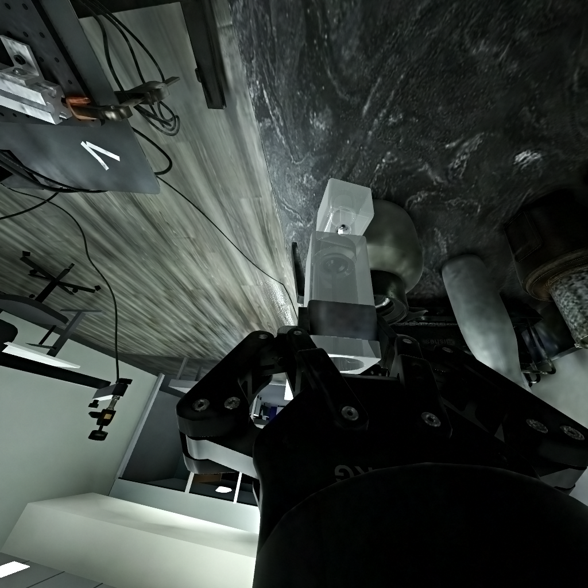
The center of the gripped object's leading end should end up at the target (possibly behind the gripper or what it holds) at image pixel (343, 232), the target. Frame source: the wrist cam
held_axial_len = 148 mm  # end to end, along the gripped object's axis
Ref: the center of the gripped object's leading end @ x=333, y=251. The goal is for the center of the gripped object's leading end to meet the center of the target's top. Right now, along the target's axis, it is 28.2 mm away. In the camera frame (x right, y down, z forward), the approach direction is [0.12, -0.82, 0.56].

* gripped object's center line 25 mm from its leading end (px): x=334, y=272
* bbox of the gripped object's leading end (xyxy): [305, 229, 366, 269]
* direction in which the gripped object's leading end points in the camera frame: [0.07, -0.85, 0.52]
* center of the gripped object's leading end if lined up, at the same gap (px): x=343, y=252
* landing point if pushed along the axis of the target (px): x=333, y=231
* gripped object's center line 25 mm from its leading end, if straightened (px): x=332, y=271

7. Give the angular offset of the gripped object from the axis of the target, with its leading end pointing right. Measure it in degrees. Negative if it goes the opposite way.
-2

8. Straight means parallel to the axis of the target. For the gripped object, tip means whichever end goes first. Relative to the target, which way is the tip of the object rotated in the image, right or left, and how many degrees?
Left, 2 degrees

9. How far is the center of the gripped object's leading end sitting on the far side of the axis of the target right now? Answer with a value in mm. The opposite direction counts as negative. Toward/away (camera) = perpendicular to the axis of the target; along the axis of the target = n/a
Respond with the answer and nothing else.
-2

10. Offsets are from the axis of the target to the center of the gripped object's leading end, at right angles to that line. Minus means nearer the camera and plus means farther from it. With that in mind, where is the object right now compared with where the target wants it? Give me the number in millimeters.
-2 mm

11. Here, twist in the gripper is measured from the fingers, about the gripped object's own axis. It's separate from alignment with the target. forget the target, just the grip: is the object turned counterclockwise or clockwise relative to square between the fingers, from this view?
clockwise

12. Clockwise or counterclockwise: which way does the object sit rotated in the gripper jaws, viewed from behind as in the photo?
Clockwise

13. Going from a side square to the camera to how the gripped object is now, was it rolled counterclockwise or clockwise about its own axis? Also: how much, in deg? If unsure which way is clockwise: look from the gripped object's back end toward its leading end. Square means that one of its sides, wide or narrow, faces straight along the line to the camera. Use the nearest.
14° clockwise

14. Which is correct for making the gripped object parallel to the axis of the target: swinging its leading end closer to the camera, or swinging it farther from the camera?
farther

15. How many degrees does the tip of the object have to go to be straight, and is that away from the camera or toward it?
3°, away from the camera
